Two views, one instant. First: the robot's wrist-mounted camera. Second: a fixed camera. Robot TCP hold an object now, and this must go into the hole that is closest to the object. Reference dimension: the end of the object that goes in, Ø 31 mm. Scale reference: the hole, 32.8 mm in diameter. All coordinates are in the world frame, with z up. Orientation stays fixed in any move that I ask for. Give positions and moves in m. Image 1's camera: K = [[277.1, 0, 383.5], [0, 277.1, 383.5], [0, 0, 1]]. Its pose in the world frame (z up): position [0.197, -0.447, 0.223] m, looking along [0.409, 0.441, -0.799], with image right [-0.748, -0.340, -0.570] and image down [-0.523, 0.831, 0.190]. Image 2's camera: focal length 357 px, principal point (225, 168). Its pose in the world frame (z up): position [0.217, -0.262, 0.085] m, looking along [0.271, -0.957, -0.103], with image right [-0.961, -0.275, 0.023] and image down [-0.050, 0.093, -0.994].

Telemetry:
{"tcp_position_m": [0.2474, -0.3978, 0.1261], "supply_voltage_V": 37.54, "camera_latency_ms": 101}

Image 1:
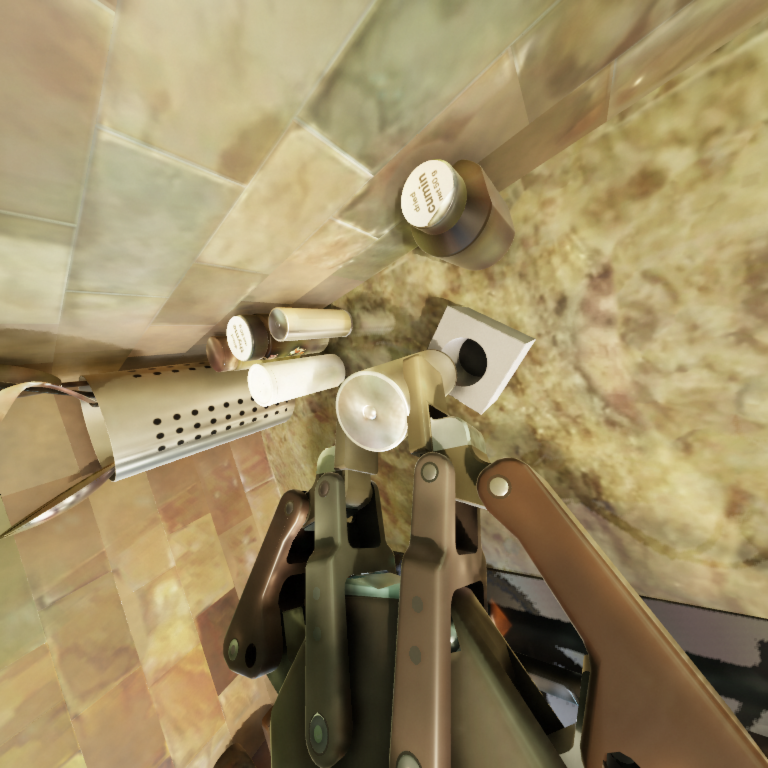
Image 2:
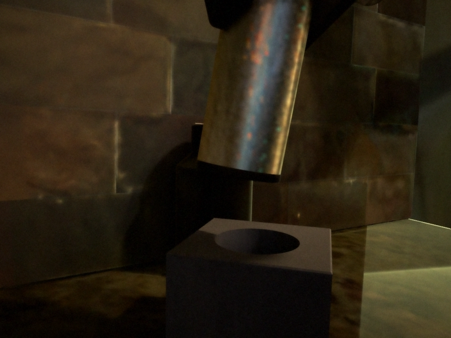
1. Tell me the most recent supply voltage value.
37.54 V

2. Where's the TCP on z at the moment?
0.1261 m
